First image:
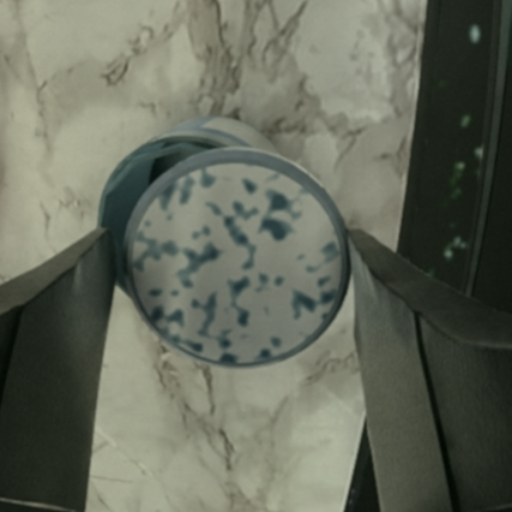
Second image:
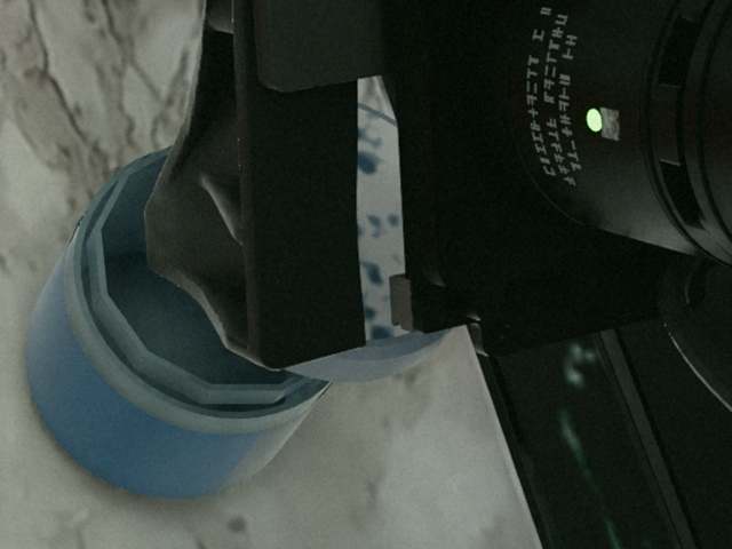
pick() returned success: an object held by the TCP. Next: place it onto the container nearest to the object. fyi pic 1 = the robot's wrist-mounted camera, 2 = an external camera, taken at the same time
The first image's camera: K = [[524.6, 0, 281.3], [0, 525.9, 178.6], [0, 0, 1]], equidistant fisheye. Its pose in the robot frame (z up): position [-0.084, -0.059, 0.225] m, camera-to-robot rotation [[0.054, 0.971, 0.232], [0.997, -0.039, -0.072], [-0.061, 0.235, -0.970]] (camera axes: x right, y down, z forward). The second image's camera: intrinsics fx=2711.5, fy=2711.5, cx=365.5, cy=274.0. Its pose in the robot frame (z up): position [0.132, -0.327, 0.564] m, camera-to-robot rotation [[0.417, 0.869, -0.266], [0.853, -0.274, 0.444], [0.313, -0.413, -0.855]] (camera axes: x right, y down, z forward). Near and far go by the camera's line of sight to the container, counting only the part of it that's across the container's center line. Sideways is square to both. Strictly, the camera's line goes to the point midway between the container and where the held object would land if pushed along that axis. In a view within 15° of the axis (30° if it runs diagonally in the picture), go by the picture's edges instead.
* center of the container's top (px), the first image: (182, 241)
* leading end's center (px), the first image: (237, 257)
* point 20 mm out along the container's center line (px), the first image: (165, 266)
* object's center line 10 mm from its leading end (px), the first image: (236, 267)
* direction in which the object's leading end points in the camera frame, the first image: [-0.03, -0.14, 0.99]
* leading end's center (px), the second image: (319, 244)
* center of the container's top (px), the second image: (231, 263)
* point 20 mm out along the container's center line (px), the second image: (258, 221)
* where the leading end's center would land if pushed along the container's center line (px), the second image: (312, 254)
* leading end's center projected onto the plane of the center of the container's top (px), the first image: (240, 251)
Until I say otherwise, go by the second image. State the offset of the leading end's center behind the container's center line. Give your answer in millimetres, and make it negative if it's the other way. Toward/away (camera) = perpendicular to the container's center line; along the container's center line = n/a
+12.5
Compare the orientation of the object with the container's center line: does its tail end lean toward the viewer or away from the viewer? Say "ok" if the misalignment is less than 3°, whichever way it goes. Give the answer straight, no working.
away
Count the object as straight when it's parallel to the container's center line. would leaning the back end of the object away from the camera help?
no
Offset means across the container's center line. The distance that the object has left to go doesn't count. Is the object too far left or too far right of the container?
right
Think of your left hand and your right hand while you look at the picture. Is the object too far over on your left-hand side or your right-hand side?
It's too far over on the right-hand side.
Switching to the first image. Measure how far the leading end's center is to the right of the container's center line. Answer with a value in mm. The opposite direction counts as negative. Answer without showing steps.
+16.9
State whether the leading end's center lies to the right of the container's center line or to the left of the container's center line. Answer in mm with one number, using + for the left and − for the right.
-16.9
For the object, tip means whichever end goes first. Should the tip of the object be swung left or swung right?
It should be swung right.
